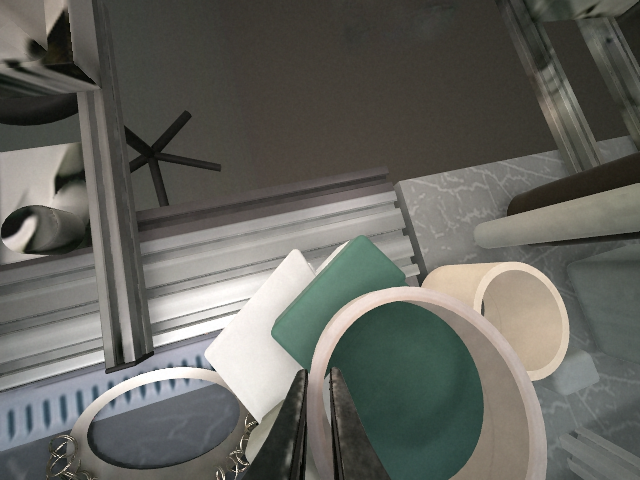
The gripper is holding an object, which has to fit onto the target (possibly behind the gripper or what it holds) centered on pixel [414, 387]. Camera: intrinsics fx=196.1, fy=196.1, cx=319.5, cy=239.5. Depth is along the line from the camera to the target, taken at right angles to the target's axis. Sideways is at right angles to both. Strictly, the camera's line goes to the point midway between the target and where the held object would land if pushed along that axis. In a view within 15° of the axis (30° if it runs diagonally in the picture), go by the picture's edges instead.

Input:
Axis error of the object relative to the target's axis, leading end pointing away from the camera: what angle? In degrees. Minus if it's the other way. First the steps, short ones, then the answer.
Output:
If it were straight, the object would be seen about 37° from end-on
It's seen about 25° from end-on
Its tail end leans 37 - 25 = 12° towards the camera, so its leading end points away from the camera
Answer: 12
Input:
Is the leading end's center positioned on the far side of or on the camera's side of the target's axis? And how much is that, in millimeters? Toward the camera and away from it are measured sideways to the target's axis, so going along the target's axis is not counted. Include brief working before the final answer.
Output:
Leading end at [401, 383], target at [414, 387]
Gap along the axis ≈ 12.8 mm
Pushed straight on, it lands at [389, 370]
Its miss has a component of 30.6 px towards the camera
Scale that way ≈ 1.84 px/mm
Offset = 30.6 / 1.84 = 16.6 mm
Answer: camera's side, 16.6 mm
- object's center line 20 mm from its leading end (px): [420, 403]
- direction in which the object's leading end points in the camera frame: [0.01, 0.30, 0.95]
